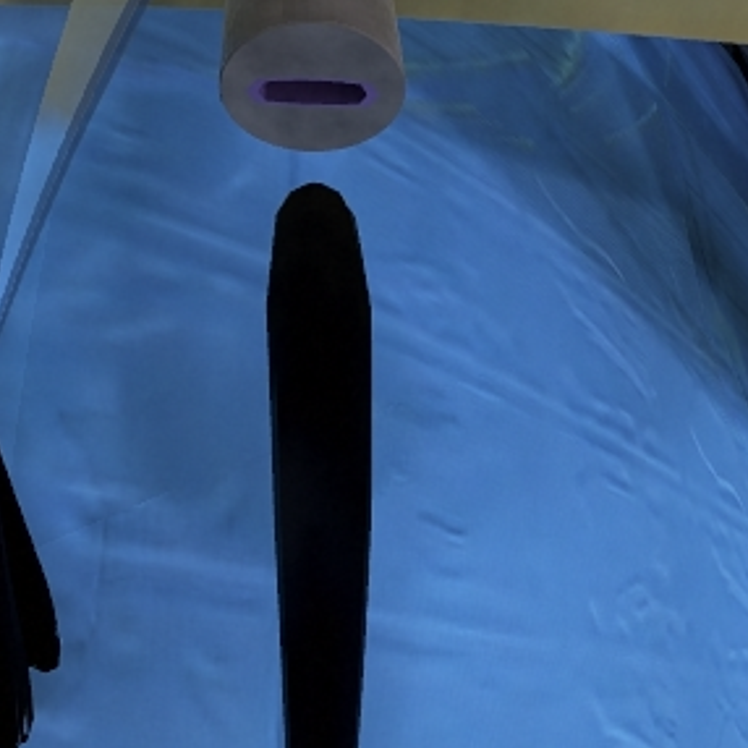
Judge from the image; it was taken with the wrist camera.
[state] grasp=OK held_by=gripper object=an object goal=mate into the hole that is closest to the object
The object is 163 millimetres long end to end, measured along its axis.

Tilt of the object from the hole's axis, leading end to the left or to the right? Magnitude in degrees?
right, 1°
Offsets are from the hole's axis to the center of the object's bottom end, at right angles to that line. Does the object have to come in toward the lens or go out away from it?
in
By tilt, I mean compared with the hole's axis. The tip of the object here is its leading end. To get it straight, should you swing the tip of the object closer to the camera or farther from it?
farther
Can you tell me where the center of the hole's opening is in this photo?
[312, 92]
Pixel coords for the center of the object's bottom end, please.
[315, 188]
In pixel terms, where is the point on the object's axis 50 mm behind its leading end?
[313, 521]
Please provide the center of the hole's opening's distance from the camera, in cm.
12.3 cm
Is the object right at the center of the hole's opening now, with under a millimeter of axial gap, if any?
no
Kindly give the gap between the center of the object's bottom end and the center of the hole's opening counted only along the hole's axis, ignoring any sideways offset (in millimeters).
15.7 mm
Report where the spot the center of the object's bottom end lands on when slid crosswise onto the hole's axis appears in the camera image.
[314, 163]
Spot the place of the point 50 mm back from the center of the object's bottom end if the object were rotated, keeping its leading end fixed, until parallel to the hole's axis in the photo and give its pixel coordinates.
[317, 513]
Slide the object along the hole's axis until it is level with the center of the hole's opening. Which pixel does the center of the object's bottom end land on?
[313, 117]
